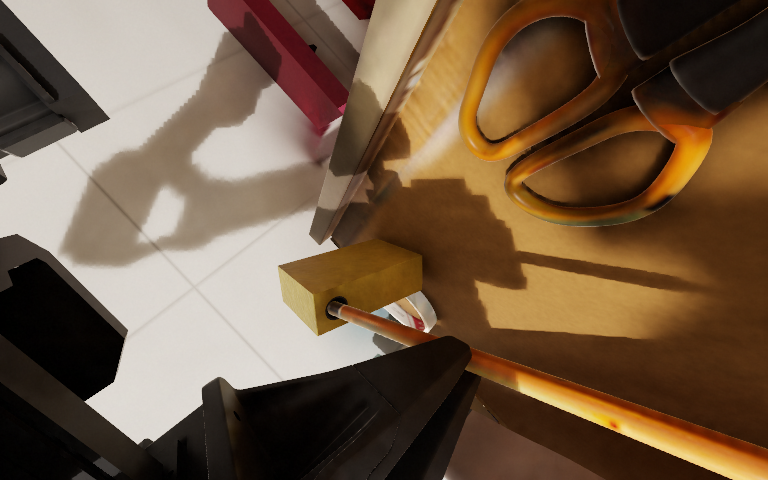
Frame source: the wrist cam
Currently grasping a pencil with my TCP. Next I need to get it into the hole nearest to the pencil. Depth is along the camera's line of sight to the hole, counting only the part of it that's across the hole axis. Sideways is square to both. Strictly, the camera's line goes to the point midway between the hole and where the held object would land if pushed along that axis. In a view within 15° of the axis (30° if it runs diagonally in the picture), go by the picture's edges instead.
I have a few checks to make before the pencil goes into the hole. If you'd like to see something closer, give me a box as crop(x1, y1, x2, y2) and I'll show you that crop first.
crop(270, 270, 370, 370)
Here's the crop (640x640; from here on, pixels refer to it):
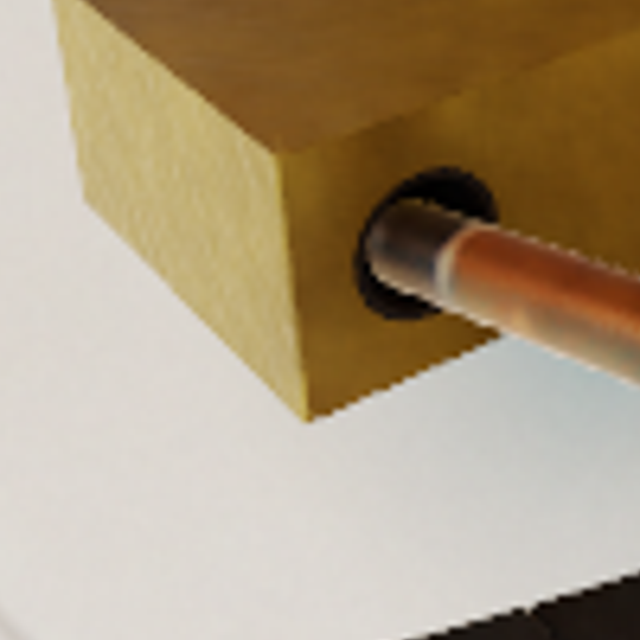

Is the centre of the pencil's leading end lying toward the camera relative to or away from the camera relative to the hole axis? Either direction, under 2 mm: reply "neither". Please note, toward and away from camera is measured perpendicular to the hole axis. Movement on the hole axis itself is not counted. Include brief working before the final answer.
Leading end at (395, 238), hole at (427, 244)
Gap along the axis ≈ 2.8 mm
Pushed straight in, it lands at (379, 226)
Its miss has a component of 49.2 px toward the camera
Scale that way ≈ 8.62 px/mm
Offset = 49.2 / 8.62 = 5.7 mm
Final answer: toward

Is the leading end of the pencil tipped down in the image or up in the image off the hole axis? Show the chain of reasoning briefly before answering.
Leading end at (395, 238)
20 mm back along its center line: (528, 288)
If it were straight, that would be at (518, 337)
The difference has a component of 44.3 px up in the image
At about 12.94 px/mm, that's 44.3 / 12.94 = 3.4 mm
Its rear end leans asin(3.4 / 20) = 10° that way, so its leading end points down in the image
Final answer: down

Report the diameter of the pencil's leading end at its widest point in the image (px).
86 px

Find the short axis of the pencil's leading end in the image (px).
69 px

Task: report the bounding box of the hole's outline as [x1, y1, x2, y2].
[364, 178, 488, 310]

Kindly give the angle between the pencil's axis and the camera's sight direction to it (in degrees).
35 degrees

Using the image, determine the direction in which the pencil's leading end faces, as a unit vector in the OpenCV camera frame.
[-0.66, -0.04, 0.75]

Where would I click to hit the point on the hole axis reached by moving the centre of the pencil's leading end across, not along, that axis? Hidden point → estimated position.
(443, 257)

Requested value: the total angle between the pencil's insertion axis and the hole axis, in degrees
11 degrees
